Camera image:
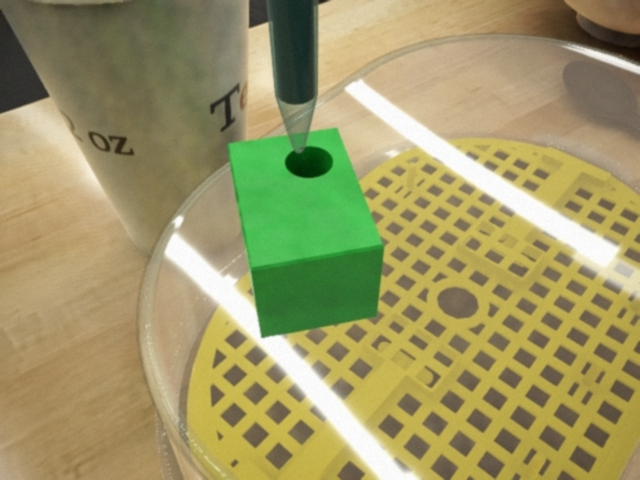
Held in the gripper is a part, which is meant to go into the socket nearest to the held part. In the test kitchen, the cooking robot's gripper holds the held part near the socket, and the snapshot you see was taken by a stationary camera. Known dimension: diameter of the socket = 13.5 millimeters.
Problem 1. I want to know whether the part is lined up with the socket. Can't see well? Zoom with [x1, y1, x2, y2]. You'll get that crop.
[190, 20, 390, 220]
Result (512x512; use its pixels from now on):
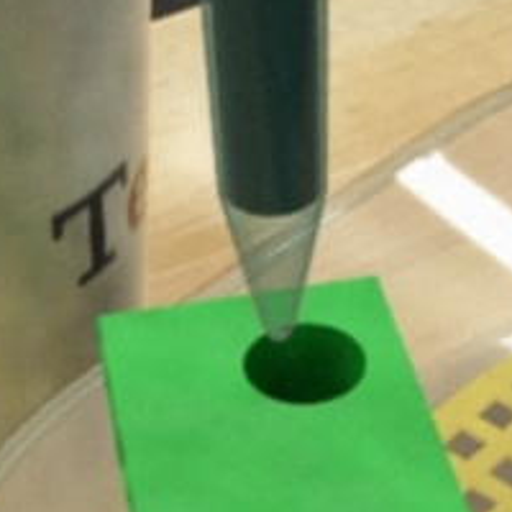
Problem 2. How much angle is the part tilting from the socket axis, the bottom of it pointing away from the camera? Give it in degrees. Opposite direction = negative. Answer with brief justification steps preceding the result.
If it were straight, the part would be seen about 50° from end-on
It's seen about 51° from end-on
Its top leans 51 - 50 = 1° further from the camera, so its bottom points nearer to the camera
Answer: -1
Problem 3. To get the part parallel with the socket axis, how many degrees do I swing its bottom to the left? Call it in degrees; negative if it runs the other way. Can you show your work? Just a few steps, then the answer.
Bottom at [278, 335]
30 mm back along its center line: [268, 74]
If it were straight, that would be at [266, 75]
The difference has a component of 1.4 px to the right
At about 11.11 px/mm, that's 1.4 / 11.11 = 0.1 mm
Its top leans asin(0.1 / 30) = 0° that way
Answer: 0
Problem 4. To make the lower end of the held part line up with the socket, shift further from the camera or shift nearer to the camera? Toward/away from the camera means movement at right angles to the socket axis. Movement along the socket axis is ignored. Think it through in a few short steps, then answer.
Bottom at [278, 335], socket at [304, 362]
Gap along the axis ≈ 6.5 mm
Pushed straight in, it lands at [280, 381]
Its miss has a component of 17.7 px nearer to the camera
Scale that way ≈ 6.09 px/mm
Offset = 17.7 / 6.09 = 2.9 mm
Answer: further
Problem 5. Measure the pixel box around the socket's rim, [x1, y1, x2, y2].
[243, 323, 366, 404]
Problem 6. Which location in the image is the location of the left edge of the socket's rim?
[242, 365]
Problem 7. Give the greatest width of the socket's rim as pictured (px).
124
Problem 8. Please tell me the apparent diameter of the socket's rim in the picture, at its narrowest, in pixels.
81
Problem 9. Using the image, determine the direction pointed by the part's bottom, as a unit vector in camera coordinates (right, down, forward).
[0.00, 0.67, 0.74]
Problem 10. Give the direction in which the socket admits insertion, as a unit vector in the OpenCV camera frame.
[0.01, 0.66, 0.75]
